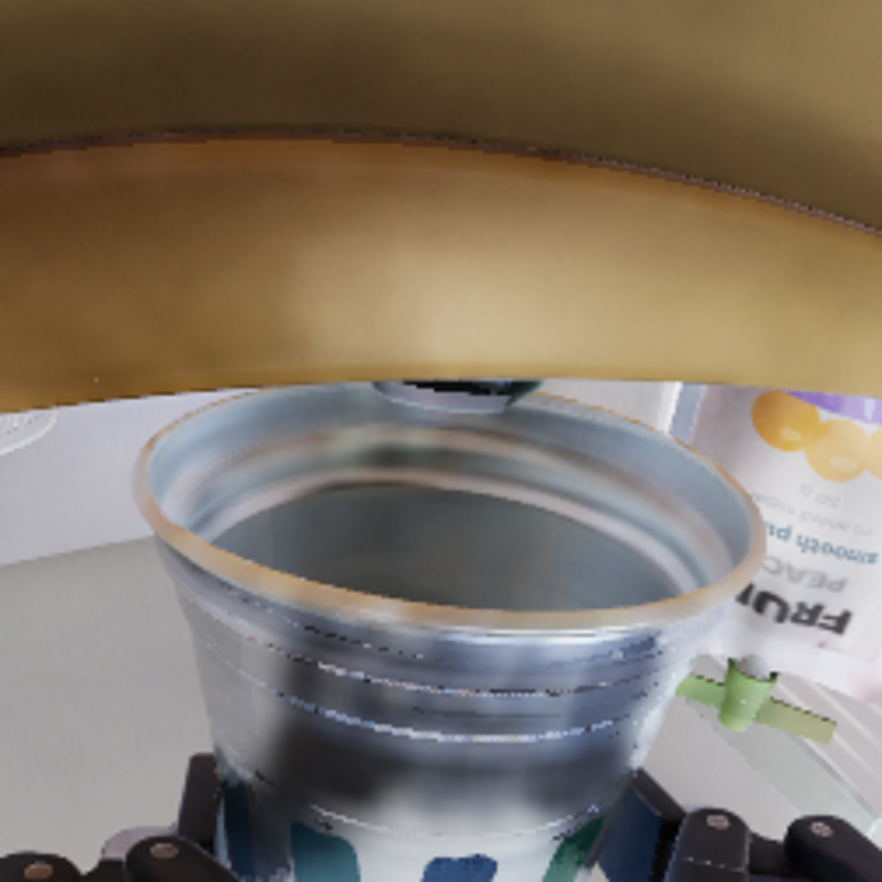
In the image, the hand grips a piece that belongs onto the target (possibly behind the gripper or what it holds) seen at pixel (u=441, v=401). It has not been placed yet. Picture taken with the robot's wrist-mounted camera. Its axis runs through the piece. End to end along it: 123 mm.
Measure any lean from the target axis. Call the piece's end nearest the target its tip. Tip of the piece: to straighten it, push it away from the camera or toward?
Toward
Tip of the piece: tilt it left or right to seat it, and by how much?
Right by 2°
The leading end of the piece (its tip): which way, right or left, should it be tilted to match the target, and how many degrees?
Right, 2°
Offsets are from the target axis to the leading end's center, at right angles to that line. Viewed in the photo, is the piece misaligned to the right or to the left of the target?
Right
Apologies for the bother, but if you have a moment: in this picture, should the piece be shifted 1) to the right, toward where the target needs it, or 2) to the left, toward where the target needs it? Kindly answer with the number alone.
2
